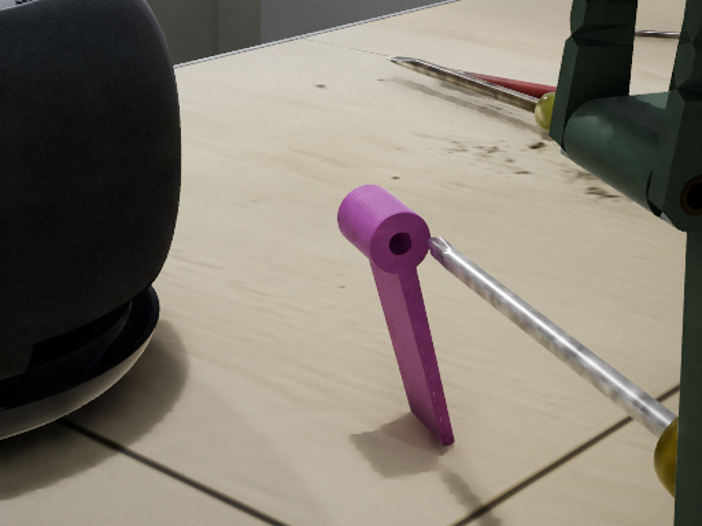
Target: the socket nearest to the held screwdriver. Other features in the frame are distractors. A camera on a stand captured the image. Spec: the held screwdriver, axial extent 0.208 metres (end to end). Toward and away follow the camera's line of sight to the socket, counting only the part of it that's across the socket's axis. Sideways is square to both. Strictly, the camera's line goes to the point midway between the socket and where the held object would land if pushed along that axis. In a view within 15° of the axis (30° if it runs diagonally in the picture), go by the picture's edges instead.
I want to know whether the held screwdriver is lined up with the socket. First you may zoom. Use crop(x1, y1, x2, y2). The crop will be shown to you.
crop(370, 180, 510, 320)
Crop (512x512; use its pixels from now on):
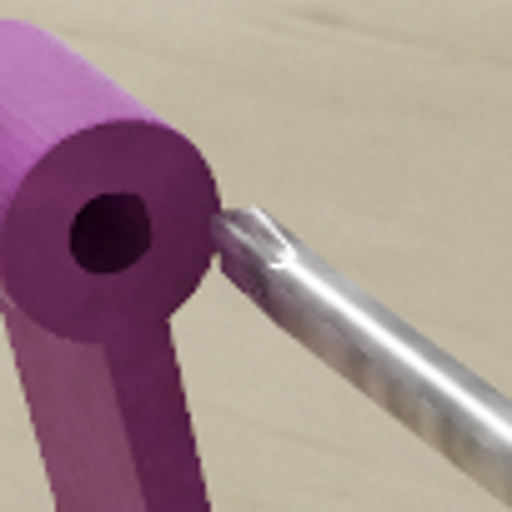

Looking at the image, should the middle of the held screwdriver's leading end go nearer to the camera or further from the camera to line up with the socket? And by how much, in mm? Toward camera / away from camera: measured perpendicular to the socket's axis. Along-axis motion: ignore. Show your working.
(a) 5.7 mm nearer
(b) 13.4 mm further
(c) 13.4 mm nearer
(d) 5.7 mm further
Leading end at (217, 220), socket at (112, 232)
Gap along the axis ≈ 0.6 mm
Pushed straight in, it lands at (214, 217)
Its miss has a component of 68.4 px further from the camera
Scale that way ≈ 12.08 px/mm
Offset = 68.4 / 12.08 = 5.7 mm
Final answer: a

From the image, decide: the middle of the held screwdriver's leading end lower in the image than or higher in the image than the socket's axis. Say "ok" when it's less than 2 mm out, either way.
higher

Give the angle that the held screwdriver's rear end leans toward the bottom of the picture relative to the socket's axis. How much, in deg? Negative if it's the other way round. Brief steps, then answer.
Leading end at (217, 220)
30 mm back along its center line: (399, 362)
If it were straight, that would be at (398, 365)
The difference has a component of 2.9 px toward the top of the picture
At about 14.97 px/mm, that's 2.9 / 14.97 = 0.2 mm
Its rear end leans asin(0.2 / 30) = 0° that way
Final answer: 0
